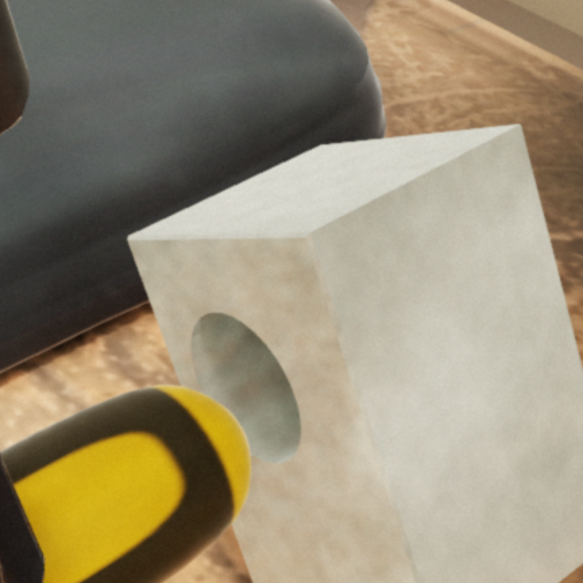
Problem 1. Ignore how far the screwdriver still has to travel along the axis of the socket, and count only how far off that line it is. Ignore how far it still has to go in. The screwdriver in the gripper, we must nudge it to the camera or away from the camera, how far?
Away from the camera, 18.1 mm.
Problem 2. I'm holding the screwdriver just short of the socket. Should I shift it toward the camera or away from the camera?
I should shift it away from the camera.
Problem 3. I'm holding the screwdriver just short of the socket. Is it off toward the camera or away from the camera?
It's off toward the camera.
